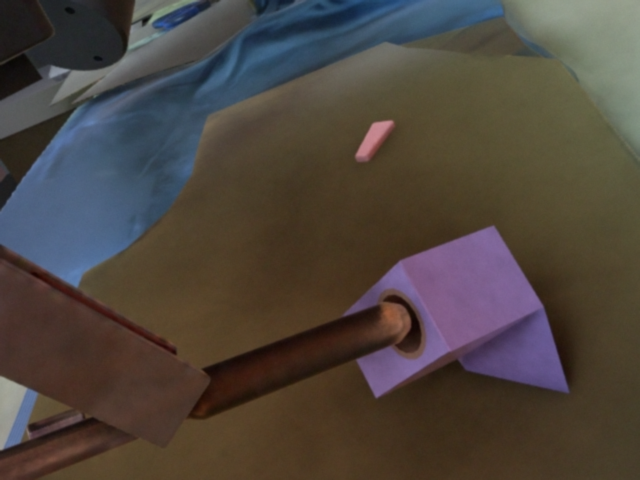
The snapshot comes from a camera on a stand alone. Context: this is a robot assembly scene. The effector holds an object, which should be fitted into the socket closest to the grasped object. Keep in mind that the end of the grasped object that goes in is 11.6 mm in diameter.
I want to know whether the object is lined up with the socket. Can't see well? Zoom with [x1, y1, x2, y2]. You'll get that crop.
[310, 230, 520, 440]
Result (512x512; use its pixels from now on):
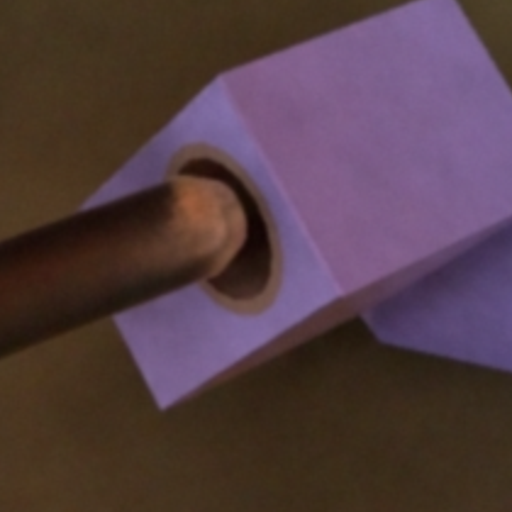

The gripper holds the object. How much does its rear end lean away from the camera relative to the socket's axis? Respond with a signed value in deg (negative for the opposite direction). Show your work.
If it were straight, the object would be seen about 56° from end-on
It's seen about 60° from end-on
Its rear end leans 60 - 56 = 4° farther from the camera, so its leading end points closer to the camera
So: +4

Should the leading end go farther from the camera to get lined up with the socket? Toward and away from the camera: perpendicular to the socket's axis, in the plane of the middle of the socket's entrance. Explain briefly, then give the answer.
Leading end at (226, 214), socket at (220, 229)
Gap along the axis ≈ 3.3 mm
Pushed straight in, it lands at (248, 204)
Its miss has a component of 35.1 px closer to the camera
Scale that way ≈ 5.01 px/mm
Offset = 35.1 / 5.01 = 7.0 mm
So: Yes

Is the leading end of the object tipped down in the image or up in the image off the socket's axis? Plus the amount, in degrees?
Down, 2°
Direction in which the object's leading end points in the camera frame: [0.86, -0.26, 0.44]
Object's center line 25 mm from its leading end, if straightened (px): (43, 292)
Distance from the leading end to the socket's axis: 7.1 mm
